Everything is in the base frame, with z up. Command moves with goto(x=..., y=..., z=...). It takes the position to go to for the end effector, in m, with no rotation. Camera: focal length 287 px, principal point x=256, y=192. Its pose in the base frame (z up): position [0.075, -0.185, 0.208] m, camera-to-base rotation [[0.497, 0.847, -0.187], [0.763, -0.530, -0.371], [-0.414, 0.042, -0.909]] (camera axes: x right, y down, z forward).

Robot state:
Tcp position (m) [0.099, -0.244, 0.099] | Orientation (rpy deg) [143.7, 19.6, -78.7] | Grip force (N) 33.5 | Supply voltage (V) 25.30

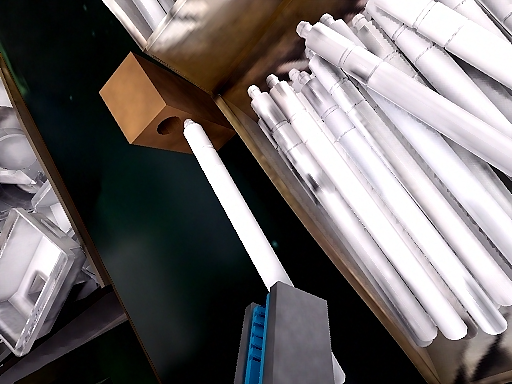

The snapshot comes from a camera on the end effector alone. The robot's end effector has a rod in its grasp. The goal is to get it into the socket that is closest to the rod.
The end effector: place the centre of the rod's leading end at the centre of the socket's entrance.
goto(x=0.098, y=-0.251, z=0.108)
